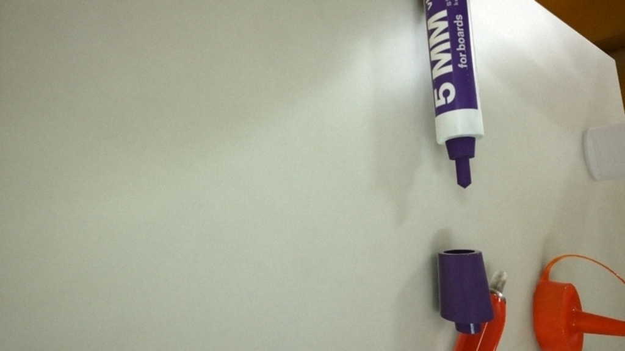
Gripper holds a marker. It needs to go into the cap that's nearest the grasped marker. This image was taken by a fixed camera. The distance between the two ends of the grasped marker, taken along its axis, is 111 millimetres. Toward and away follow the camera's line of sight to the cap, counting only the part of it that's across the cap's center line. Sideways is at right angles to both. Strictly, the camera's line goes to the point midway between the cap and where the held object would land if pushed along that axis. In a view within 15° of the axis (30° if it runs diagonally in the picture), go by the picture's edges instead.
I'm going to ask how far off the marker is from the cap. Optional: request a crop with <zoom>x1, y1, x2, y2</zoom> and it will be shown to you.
<zoom>350, 80, 540, 270</zoom>
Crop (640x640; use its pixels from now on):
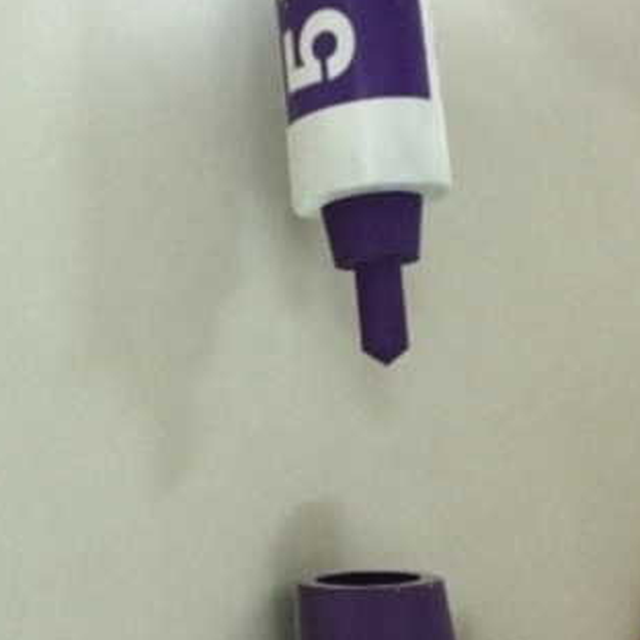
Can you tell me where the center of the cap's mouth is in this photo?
[367, 578]
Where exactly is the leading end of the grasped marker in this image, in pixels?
[387, 366]
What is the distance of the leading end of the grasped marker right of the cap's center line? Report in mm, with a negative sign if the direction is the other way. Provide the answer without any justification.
5
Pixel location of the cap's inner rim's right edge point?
[421, 577]
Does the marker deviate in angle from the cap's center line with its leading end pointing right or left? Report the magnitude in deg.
1° left
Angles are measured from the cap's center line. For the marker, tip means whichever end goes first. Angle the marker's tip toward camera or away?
away
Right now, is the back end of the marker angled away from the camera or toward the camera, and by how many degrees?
Away from the camera, 4 degrees
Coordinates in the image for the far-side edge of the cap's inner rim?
[367, 571]
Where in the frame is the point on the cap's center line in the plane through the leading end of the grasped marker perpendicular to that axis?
[342, 371]
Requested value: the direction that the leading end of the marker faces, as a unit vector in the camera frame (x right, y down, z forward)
[0.03, 0.99, -0.16]
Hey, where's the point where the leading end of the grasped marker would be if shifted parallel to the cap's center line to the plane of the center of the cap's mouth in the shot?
[413, 578]
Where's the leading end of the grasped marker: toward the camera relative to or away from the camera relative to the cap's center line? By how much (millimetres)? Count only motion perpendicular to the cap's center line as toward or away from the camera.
1 mm toward
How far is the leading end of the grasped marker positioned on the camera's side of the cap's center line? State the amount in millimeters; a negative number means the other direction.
1
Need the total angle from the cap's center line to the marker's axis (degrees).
4
